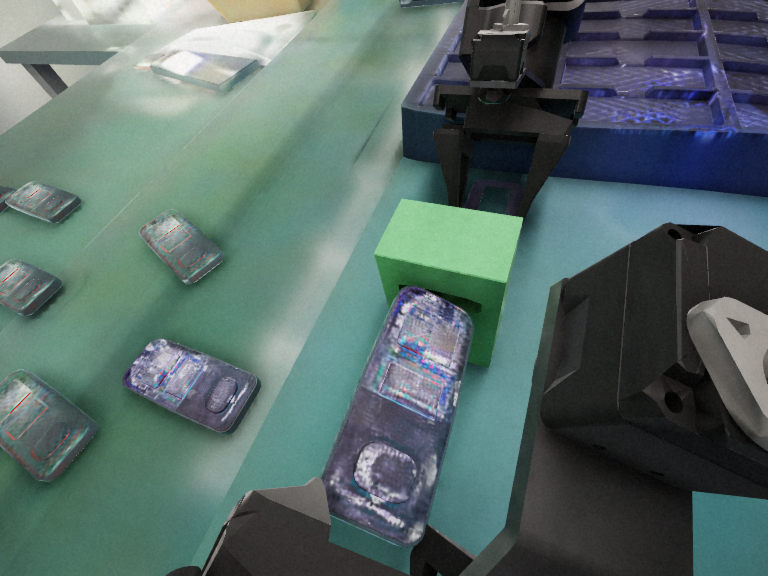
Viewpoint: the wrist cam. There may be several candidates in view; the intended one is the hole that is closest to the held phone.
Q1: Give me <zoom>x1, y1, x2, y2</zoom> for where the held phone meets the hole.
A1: <zoom>250, 146, 680, 576</zoom>
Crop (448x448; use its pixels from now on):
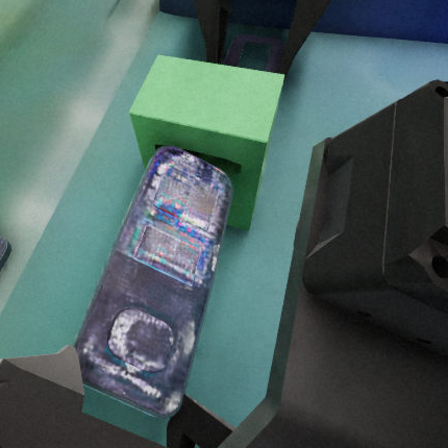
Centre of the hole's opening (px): (196, 159)
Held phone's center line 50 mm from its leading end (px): (169, 242)
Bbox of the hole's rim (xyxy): [155, 144, 241, 174]
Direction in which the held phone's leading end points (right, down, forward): [0.33, -0.75, 0.57]
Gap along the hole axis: 1.6 mm
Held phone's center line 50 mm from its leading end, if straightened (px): (165, 245)
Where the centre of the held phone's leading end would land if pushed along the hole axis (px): (196, 158)
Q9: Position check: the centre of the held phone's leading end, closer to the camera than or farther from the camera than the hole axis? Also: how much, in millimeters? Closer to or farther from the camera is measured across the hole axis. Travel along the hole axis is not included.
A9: Closer, 0.5 mm
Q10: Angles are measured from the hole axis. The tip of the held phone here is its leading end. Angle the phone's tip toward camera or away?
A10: toward
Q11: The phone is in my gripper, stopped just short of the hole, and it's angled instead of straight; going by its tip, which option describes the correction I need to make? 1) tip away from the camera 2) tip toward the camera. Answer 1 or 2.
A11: 2
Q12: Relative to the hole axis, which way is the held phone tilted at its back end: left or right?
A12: Right
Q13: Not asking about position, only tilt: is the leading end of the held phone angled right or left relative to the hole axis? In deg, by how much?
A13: Left, 2°
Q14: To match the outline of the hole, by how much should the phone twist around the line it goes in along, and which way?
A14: Anticlockwise, 26°.
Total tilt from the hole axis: 6°
